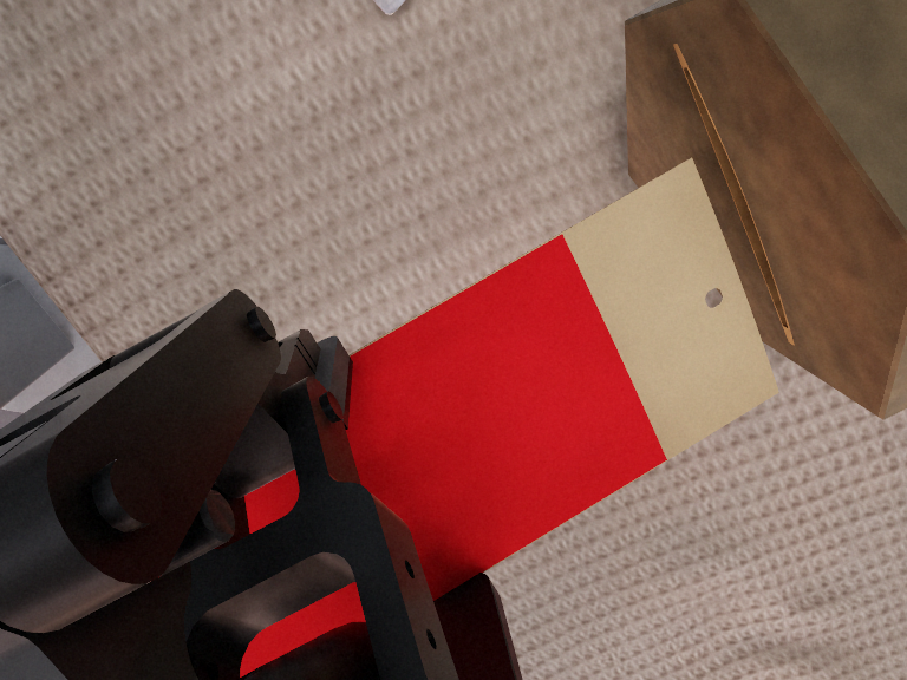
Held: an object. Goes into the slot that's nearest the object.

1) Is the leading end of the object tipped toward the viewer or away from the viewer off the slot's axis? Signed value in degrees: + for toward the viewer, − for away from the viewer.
-9.2
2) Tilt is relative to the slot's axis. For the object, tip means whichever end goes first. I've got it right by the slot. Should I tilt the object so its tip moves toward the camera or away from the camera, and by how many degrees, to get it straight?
Tip toward the camera, 9.2°
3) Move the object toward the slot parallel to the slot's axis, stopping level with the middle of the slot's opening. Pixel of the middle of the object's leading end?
(772,266)
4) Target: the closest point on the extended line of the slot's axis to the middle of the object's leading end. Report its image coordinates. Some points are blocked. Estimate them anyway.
(711,225)
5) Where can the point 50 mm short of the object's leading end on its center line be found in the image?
(571,382)
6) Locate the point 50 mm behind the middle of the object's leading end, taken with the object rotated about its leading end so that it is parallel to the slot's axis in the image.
(564,376)
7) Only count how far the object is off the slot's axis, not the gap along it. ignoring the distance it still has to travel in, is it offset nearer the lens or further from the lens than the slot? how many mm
further from the lens, 2.6 mm
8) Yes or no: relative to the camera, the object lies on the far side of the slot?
Yes
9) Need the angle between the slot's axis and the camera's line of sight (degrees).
69.8°
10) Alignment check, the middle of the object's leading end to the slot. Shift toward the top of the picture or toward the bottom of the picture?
Up
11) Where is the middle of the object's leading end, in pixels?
(740,283)
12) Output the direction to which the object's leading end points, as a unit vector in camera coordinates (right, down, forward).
[0.86, -0.50, 0.06]
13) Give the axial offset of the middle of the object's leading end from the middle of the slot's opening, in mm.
8.7 mm
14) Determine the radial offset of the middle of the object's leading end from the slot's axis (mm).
16.4 mm
